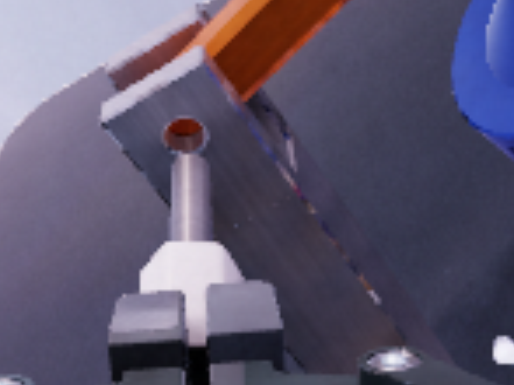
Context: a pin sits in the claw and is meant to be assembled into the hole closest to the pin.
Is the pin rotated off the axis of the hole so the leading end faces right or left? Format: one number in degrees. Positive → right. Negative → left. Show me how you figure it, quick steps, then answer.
Leading end at (190, 166)
30 mm back along its center line: (191, 284)
If it were straight, that would be at (191, 286)
The difference has a component of 0.3 px left
At about 7.34 px/mm, that's 0.3 / 7.34 = 0.0 mm
Its back end leans asin(0.0 / 30) = 0° that way
So: 0
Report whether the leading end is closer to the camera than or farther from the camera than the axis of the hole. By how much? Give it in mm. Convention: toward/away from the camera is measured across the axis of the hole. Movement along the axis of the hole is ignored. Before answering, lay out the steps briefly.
Leading end at (190, 166), hole at (184, 136)
Gap along the axis ≈ 5.1 mm
Pushed straight in, it lands at (190, 149)
Its miss has a component of 13.4 px farther from the camera
Scale that way ≈ 5.29 px/mm
Offset = 13.4 / 5.29 = 2.5 mm
So: Farther, 2.5 mm
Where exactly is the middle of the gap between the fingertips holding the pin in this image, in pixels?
(198, 350)
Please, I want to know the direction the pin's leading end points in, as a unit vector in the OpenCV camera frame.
[0.05, -0.56, 0.83]
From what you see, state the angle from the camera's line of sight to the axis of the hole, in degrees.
31 degrees
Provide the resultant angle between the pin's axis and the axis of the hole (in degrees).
0 degrees
